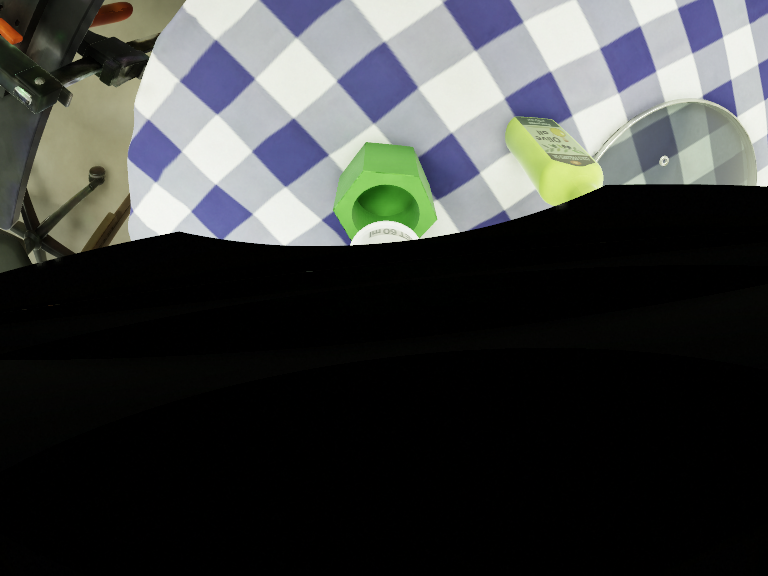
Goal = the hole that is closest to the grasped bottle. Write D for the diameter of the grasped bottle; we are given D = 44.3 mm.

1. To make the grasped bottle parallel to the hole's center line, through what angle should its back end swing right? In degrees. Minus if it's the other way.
0
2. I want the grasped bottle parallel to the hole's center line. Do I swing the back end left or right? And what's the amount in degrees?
0°
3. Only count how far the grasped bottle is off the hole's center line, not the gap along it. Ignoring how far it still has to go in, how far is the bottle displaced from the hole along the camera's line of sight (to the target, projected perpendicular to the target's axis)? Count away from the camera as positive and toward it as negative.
+5 mm
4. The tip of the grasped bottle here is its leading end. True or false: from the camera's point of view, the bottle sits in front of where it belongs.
False
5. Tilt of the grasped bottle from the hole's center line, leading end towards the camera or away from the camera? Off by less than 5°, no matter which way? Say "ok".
away
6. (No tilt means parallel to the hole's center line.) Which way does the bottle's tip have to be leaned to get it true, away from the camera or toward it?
Toward
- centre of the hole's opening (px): (385, 214)
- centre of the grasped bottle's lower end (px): (385, 255)
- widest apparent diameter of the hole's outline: 68 px
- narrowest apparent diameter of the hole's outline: 58 px
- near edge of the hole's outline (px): (385, 184)
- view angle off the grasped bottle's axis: 25°
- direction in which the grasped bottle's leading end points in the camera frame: [-0.01, -0.49, 0.87]
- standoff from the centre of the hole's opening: 39 mm
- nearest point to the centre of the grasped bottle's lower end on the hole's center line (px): (386, 249)
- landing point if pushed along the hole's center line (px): (385, 220)
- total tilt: 13°
